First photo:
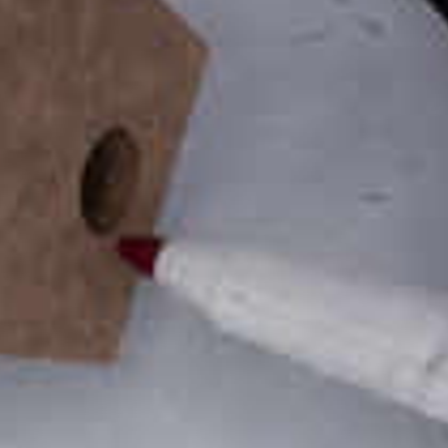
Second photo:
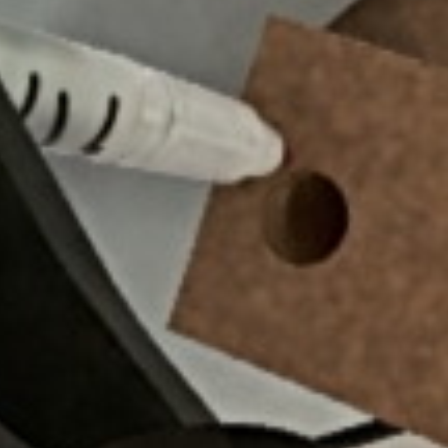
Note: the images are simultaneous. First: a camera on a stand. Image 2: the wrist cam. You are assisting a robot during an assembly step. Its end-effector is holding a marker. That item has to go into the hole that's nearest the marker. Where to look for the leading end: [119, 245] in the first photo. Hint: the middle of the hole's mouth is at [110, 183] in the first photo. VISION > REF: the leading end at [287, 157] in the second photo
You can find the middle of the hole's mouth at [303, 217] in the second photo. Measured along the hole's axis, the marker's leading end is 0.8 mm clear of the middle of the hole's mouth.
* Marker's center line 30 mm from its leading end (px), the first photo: [389, 339]
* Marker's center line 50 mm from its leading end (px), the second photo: [43, 91]
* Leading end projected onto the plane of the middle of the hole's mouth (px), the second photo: [290, 158]
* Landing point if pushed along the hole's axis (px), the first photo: [112, 243]
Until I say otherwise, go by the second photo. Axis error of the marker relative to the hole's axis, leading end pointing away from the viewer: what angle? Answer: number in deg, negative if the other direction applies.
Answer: 0.8
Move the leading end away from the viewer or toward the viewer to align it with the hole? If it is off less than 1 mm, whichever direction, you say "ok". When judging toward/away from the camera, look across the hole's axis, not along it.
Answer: Toward
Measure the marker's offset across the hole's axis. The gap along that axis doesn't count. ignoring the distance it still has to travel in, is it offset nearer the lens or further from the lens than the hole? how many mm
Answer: further from the lens, 2.7 mm
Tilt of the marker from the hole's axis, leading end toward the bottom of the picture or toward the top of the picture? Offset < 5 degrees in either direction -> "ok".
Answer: ok
